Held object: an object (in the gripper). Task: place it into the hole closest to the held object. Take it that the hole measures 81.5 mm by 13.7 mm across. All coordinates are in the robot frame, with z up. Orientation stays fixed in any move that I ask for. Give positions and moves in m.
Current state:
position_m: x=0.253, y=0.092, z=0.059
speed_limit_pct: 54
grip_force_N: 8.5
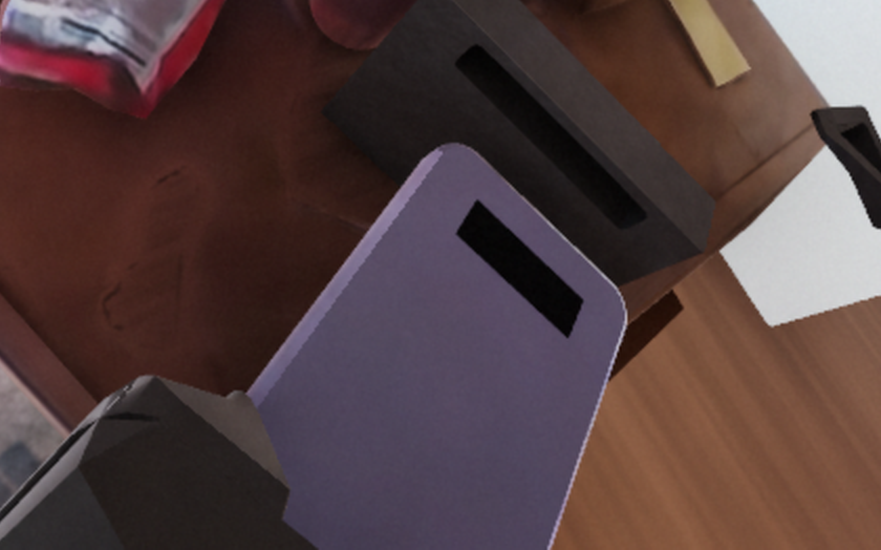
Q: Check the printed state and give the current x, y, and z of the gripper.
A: x=0.253, y=0.092, z=0.059
